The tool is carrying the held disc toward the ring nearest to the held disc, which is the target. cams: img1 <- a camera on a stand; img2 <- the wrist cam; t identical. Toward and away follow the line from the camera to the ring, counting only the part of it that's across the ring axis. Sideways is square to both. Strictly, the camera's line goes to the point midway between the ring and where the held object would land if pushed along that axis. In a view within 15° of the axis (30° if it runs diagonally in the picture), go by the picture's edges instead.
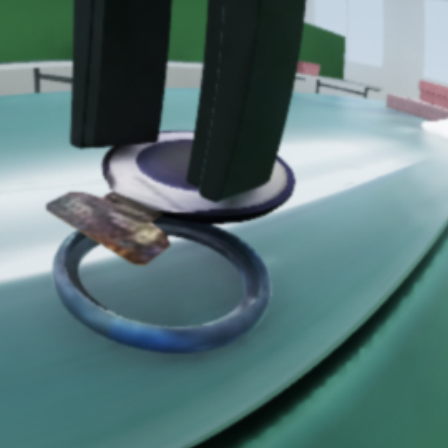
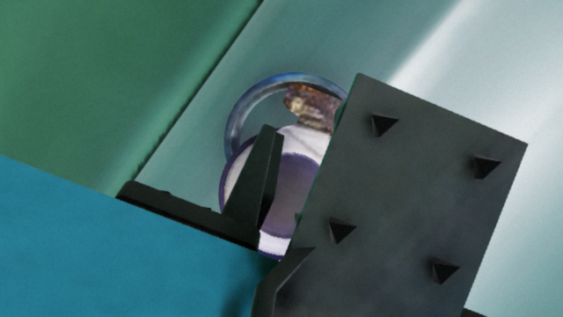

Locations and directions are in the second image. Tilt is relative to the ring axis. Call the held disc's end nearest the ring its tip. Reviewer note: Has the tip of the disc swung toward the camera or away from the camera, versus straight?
The tip has swung 7° away from the camera.
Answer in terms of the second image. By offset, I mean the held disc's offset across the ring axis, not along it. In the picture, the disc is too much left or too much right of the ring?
Too much left
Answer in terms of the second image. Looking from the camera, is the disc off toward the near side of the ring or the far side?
Far side
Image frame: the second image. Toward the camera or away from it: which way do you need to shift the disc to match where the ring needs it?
Toward
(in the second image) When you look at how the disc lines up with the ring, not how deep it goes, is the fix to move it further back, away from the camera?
No
